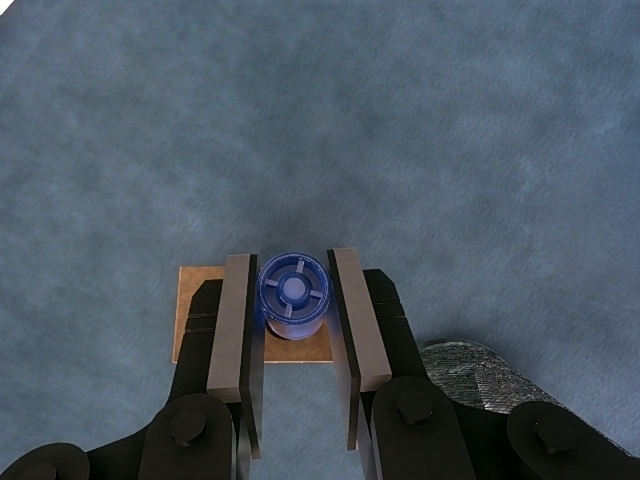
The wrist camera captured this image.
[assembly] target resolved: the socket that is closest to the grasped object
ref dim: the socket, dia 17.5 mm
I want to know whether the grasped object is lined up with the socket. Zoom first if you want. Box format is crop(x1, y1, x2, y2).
crop(240, 250, 370, 380)
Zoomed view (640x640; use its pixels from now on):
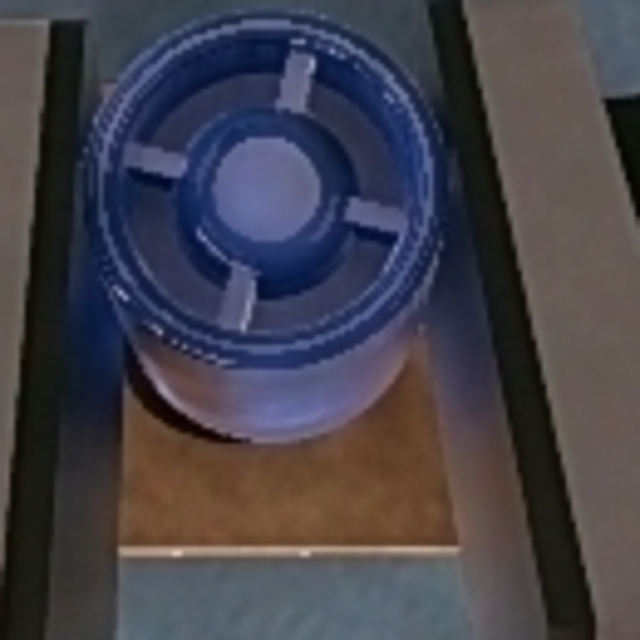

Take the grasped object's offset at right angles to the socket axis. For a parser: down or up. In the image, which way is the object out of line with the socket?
down

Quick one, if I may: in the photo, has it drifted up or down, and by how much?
Down, 1.4 mm

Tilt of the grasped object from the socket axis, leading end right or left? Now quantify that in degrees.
1 deg right

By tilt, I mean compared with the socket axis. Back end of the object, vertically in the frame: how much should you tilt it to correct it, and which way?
2°, down
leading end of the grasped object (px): [274, 291]
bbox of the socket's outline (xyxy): [98, 162, 377, 443]
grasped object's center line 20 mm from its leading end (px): [269, 224]
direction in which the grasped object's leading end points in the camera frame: [-0.04, 0.30, 0.95]
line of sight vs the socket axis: 6 deg
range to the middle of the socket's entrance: 13.8 cm
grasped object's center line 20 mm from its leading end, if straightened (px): [273, 241]
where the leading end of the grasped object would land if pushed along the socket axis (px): [274, 323]
